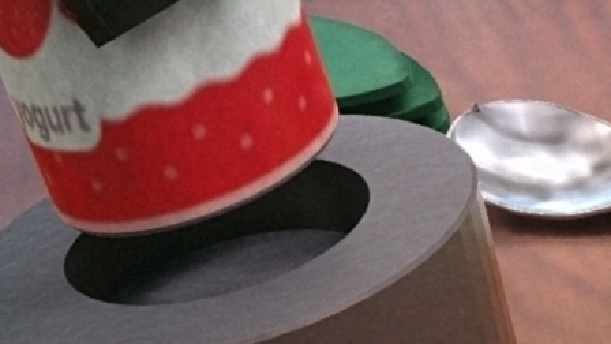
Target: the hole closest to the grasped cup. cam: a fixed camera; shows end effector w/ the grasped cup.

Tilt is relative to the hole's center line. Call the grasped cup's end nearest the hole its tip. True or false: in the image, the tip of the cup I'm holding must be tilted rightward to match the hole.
False
